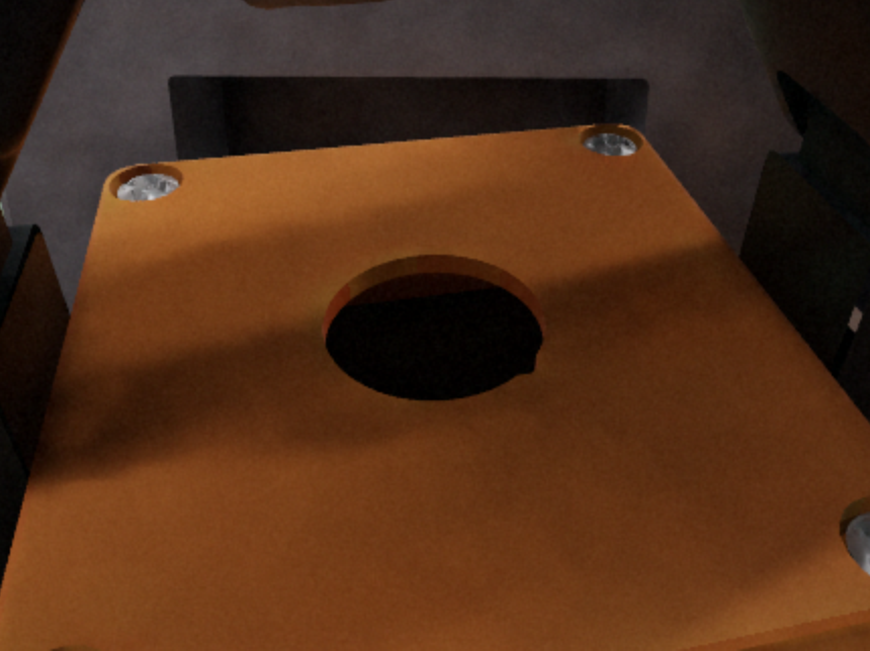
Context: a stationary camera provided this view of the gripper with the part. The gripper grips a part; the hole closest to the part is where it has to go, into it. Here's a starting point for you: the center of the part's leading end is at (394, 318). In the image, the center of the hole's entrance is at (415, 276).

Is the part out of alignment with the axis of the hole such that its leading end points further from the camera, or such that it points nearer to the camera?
nearer

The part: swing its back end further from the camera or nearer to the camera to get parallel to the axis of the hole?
nearer

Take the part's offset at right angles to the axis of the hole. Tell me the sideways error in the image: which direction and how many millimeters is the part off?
Left, 3 mm

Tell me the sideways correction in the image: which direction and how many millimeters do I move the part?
Right, 3 mm

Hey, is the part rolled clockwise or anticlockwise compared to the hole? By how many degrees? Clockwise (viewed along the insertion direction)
anticlockwise, 1 degree

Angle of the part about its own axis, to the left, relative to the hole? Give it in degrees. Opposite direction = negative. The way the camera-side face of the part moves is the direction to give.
+1

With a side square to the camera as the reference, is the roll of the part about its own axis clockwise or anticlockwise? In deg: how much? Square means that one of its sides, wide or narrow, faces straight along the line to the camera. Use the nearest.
clockwise, 7 degrees

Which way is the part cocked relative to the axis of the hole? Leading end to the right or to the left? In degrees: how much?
left, 11 degrees

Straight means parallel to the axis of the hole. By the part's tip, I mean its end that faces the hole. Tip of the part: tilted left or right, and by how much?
Left by 11°
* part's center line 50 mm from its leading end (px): (456, 605)
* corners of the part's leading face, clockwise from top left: (112, 162), (627, 118), (583, 424), (201, 484)
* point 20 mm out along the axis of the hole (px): (413, 331)

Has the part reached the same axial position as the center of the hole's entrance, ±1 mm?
no
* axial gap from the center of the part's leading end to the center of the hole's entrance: 16 mm
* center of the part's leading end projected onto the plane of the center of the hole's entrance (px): (398, 276)
